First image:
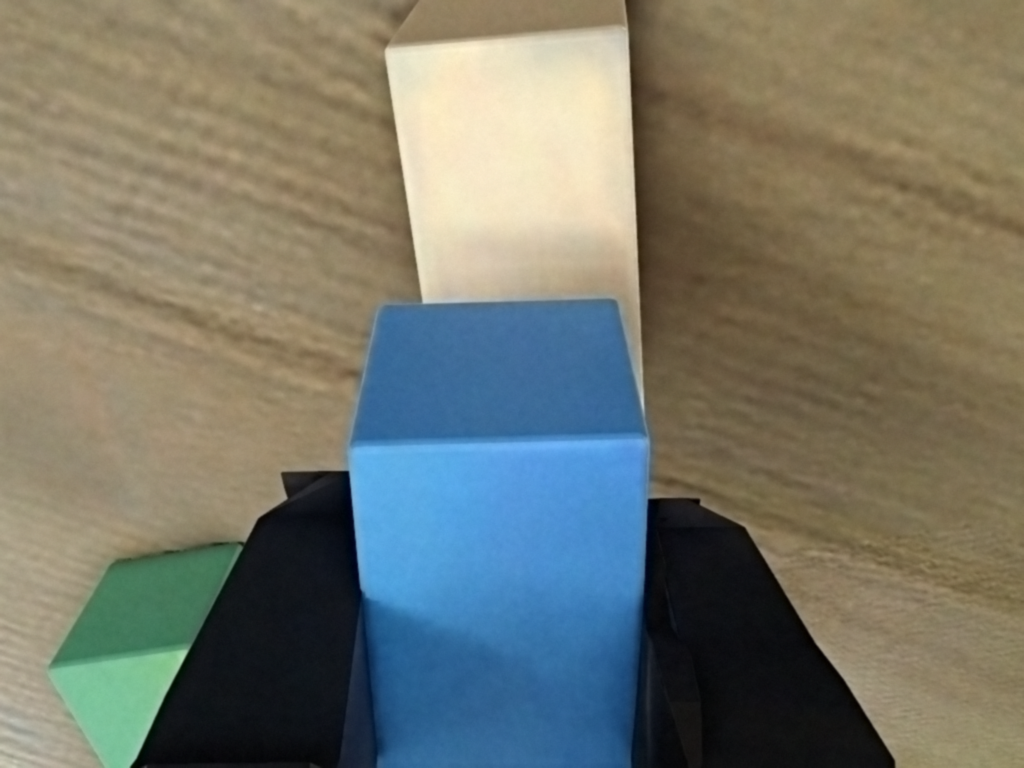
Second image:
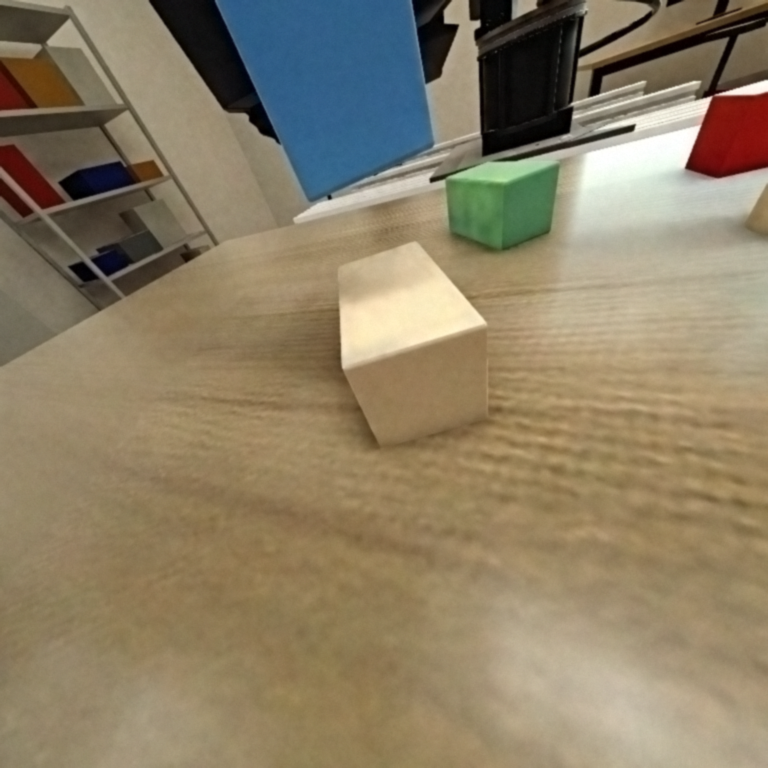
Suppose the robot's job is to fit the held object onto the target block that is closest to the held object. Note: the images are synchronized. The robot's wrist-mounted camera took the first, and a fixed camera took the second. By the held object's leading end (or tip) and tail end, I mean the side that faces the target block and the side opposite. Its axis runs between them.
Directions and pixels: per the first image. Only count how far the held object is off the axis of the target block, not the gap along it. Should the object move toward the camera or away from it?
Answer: toward
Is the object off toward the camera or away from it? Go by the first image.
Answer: away
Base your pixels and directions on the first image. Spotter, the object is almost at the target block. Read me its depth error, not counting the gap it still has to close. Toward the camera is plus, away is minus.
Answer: -21.7 mm
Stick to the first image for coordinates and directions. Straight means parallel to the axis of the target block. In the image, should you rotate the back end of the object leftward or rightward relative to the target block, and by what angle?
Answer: Leftward, 5°
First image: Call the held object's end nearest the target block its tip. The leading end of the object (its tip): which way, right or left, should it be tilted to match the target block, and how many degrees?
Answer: Right, 5°
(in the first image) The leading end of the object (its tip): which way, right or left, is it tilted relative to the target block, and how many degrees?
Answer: Left, 5°
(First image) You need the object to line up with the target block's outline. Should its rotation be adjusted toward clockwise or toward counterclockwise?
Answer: It should be adjusted toward counterclockwise.
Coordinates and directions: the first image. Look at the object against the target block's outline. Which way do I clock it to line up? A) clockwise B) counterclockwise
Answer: B
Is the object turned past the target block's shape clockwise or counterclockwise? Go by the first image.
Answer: clockwise
